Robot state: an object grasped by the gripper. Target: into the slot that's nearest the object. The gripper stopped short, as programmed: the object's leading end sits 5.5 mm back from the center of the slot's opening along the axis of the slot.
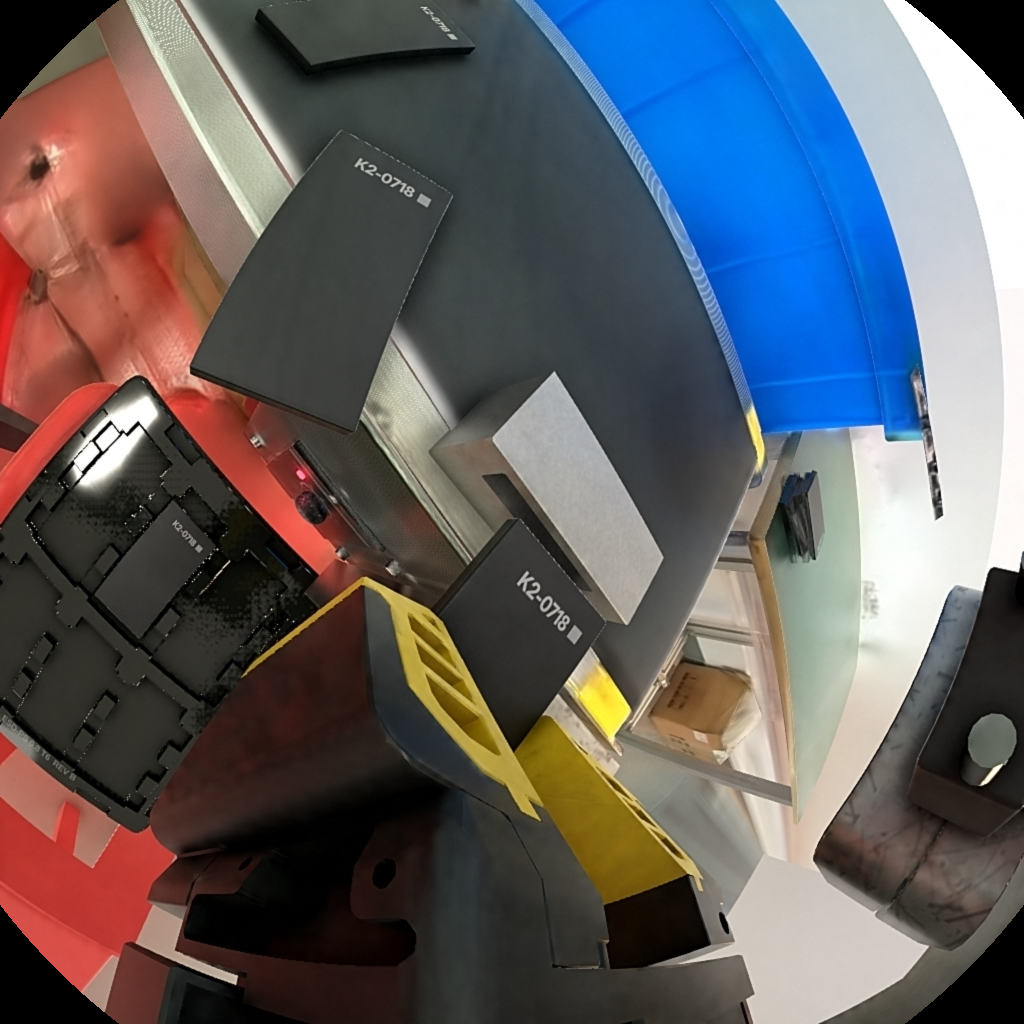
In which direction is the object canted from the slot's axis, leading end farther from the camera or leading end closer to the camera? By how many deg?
2° closer
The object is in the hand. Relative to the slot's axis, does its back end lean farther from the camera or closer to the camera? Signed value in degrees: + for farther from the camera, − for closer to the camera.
+2
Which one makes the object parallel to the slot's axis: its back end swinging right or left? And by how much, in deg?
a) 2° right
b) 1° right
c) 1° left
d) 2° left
a
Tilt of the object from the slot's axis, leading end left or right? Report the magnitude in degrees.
2° right
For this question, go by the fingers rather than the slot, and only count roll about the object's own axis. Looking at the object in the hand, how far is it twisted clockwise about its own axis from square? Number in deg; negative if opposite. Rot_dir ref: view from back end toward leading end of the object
-1
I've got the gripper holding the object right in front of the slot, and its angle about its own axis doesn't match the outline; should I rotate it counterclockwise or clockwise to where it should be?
Rotate it 6° clockwise.
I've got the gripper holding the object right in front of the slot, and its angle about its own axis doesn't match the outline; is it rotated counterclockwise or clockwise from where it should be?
It's rotated 6° counterclockwise from where it should be.
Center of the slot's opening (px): (540, 537)
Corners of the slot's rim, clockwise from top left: (480, 475), (504, 472), (593, 592), (568, 587)
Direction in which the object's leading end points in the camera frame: [0.59, -0.70, 0.40]
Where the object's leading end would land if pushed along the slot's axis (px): (570, 559)
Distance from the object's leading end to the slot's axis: 11 mm
